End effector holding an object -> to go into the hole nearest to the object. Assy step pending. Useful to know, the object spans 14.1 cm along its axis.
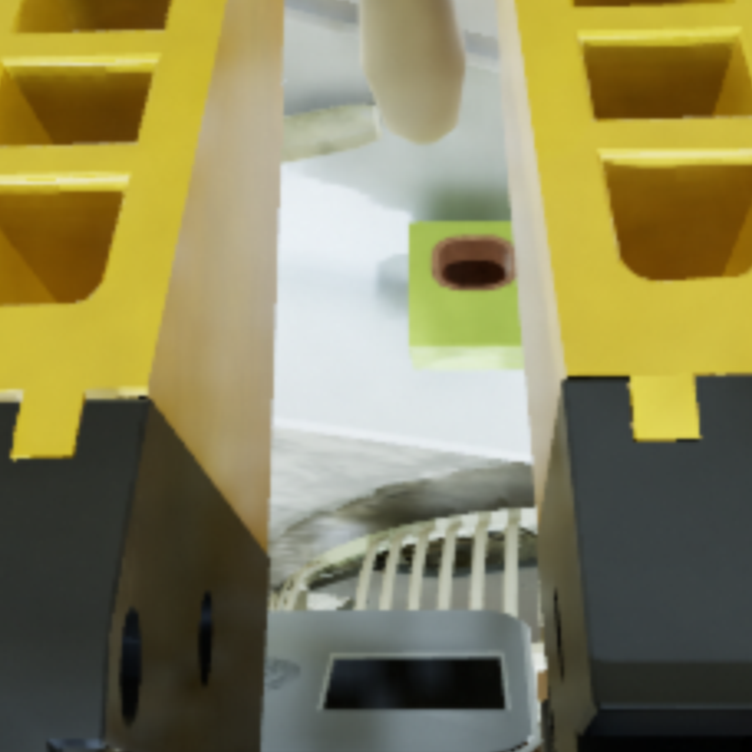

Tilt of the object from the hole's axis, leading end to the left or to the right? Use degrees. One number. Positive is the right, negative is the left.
0.7
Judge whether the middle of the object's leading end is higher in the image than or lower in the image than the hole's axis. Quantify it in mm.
Lower, 4.5 mm
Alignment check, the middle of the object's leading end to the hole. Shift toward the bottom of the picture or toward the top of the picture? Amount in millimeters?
Up, 4.5 mm
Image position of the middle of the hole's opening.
[474, 262]
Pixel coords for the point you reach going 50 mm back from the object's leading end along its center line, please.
[407, 10]
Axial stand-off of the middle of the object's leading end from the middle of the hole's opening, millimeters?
Hard to tell when looking along the axis: about 107 to 144 mm. A side view would settle it.
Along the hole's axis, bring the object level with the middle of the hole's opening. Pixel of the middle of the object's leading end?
[438, 285]
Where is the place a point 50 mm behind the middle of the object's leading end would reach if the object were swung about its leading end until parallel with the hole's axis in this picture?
[412, 14]
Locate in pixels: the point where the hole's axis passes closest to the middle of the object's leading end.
[477, 96]
